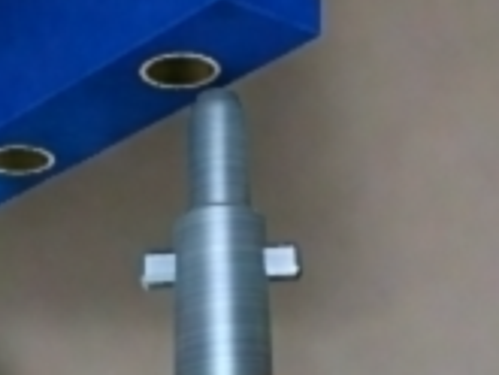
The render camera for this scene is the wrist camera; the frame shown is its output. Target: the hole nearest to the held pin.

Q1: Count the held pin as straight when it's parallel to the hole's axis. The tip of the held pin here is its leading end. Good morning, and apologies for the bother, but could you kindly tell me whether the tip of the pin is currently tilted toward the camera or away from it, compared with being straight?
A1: Away
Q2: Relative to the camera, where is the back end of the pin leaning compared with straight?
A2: Toward the camera
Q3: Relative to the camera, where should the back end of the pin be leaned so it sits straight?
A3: Away from the camera
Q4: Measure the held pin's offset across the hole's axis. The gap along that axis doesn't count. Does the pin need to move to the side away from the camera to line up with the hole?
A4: No
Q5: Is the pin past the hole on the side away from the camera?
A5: Yes
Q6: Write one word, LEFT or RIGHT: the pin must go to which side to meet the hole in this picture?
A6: LEFT
